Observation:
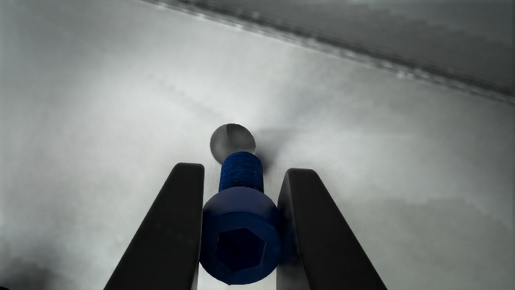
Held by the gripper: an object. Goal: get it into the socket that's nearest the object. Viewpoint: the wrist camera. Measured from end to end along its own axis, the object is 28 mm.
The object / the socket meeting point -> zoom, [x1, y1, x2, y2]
[110, 100, 300, 290]
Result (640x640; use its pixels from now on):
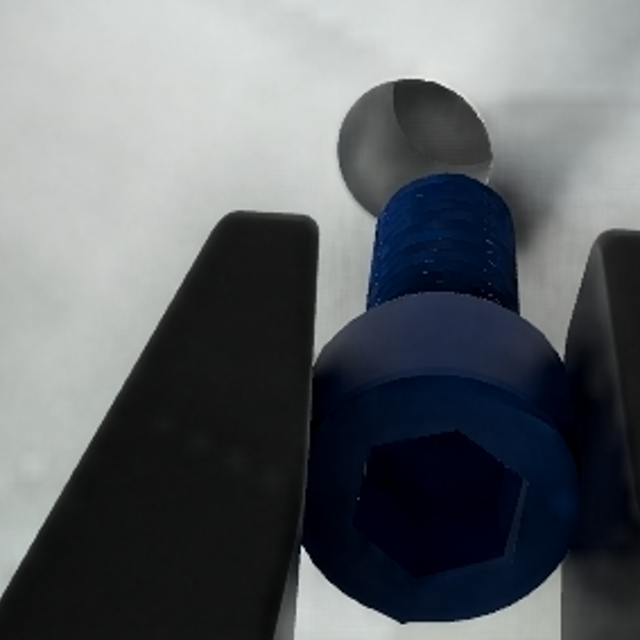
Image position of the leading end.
(445, 233)
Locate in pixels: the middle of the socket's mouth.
(413, 155)
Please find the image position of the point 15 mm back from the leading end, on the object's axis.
(441, 356)
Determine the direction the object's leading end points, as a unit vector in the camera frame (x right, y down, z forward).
[-0.02, -0.36, 0.93]
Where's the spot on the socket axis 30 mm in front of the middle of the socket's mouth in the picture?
(257, 345)
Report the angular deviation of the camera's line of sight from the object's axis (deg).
24
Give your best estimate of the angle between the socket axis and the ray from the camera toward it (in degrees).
20
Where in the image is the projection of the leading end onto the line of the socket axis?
(409, 160)
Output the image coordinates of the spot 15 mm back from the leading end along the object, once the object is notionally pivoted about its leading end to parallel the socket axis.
(386, 326)
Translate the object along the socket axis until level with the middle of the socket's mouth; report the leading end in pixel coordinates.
(449, 227)
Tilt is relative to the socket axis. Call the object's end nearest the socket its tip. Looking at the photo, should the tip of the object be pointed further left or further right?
It should be pointed further right.
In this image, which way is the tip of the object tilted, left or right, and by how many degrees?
Left, 11 degrees
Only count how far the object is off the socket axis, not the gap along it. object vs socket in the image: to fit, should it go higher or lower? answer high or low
high
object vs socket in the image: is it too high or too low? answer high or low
low
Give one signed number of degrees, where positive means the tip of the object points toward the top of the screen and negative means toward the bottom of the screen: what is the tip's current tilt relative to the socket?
6
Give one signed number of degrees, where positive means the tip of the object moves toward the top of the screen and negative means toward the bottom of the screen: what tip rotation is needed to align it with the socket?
-6
